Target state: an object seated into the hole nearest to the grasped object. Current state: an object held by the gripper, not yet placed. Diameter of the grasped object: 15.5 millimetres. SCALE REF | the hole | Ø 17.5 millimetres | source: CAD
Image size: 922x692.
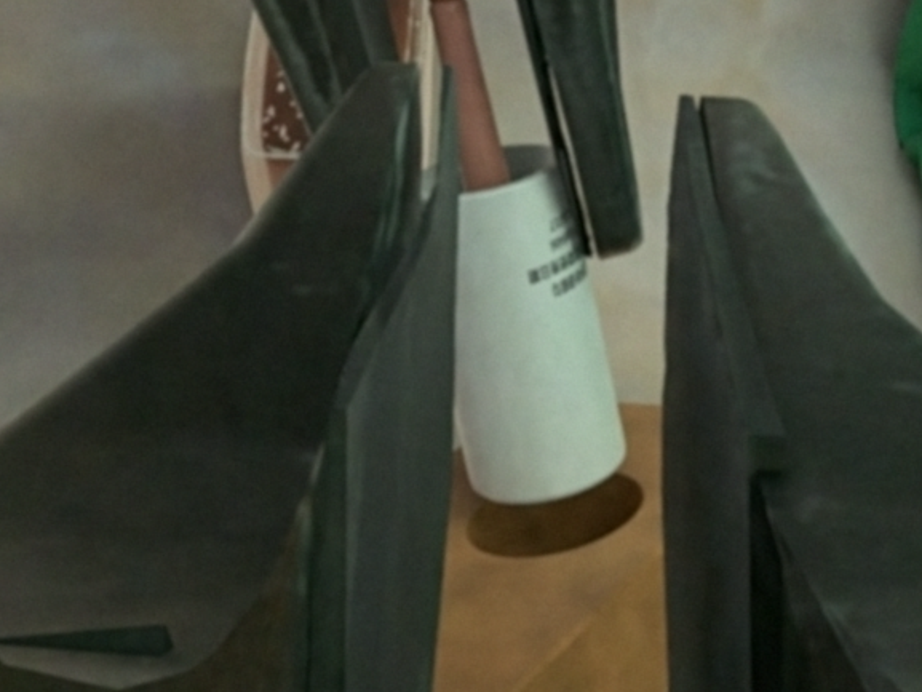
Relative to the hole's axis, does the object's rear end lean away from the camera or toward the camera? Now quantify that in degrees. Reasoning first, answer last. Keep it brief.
Leading end at [549, 470]
30 mm back along its center line: [486, 181]
If it were straight, that would be at [482, 183]
The difference has a component of 0.8 px away from the camera
At about 3.04 px/mm, that's 0.8 / 3.04 = 0.3 mm
Its rear end leans asin(0.3 / 30) = 1° that way, so its leading end points toward the camera
Answer: away, 1°
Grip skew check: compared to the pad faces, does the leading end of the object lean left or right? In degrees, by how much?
0°
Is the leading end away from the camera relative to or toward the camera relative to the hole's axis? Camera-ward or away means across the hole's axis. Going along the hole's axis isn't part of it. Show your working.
Leading end at [549, 470], hole at [554, 512]
Gap along the axis ≈ 2.2 mm
Pushed straight in, it lands at [554, 491]
Its miss has a component of 20.1 px away from the camera
Scale that way ≈ 4.41 px/mm
Offset = 20.1 / 4.41 = 4.6 mm
Answer: away
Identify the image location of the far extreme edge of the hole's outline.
[546, 475]
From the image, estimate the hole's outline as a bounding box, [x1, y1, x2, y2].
[466, 469, 643, 558]
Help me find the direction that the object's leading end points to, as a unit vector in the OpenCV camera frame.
[0.20, 0.96, 0.19]
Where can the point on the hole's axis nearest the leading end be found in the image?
[550, 491]
